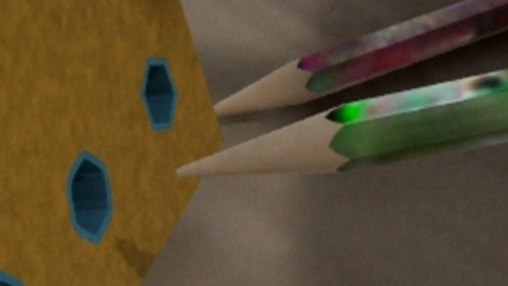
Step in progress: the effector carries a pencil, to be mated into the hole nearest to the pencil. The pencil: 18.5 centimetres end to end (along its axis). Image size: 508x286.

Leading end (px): (177, 173)
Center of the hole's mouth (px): (90, 197)
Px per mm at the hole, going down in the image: 8.0
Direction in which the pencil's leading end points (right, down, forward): [-0.91, 0.16, 0.39]
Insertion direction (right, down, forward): [-0.83, 0.01, 0.56]
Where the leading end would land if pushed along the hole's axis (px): (70, 181)
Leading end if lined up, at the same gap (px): (195, 189)

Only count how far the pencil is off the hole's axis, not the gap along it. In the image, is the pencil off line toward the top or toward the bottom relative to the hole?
Toward the top

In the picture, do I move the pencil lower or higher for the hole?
Move it lower in the picture.

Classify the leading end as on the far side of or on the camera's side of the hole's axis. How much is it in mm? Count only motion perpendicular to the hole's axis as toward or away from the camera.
Camera's side, 4.5 mm

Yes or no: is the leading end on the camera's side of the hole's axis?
Yes

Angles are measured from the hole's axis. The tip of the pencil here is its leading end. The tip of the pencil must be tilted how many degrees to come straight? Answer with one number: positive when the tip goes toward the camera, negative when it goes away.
-11°

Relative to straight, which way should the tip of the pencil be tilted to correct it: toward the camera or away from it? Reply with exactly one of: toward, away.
away

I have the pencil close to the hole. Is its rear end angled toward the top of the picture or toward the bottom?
Top

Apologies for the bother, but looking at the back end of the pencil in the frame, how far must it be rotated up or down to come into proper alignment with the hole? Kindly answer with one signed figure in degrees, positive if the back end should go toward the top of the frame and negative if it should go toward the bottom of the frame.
-7°
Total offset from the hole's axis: 5.0 mm
